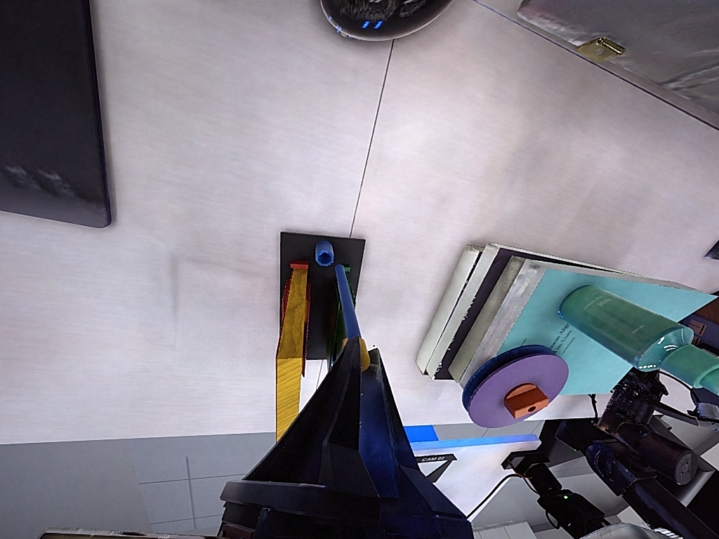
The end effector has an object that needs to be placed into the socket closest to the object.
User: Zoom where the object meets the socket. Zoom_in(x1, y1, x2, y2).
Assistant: zoom_in(290, 220, 390, 320)
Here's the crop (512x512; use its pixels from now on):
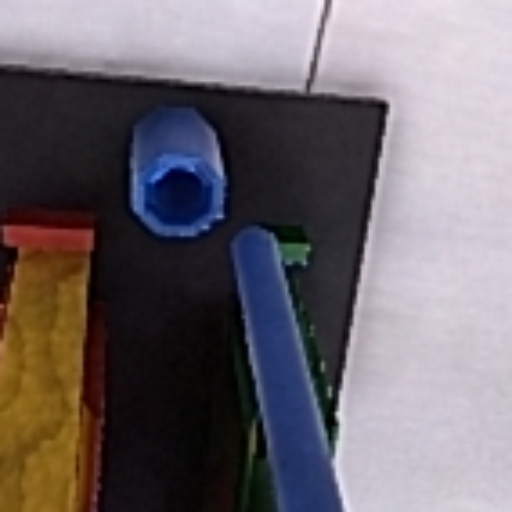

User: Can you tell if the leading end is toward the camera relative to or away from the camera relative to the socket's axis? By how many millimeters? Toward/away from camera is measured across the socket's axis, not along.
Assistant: Away, 12.2 mm

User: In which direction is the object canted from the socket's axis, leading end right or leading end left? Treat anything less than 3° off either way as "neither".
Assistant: neither

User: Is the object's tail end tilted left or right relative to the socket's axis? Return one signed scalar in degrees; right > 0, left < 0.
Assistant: -0.4
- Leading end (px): [253, 241]
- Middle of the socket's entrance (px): [179, 196]
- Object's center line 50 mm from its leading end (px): [280, 368]
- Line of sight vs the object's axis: 26.5°
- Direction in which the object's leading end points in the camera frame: [-0.17, -0.45, 0.88]
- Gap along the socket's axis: 1.3 mm
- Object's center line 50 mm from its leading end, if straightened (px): [281, 364]
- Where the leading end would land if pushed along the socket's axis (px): [252, 238]
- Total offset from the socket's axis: 18.0 mm
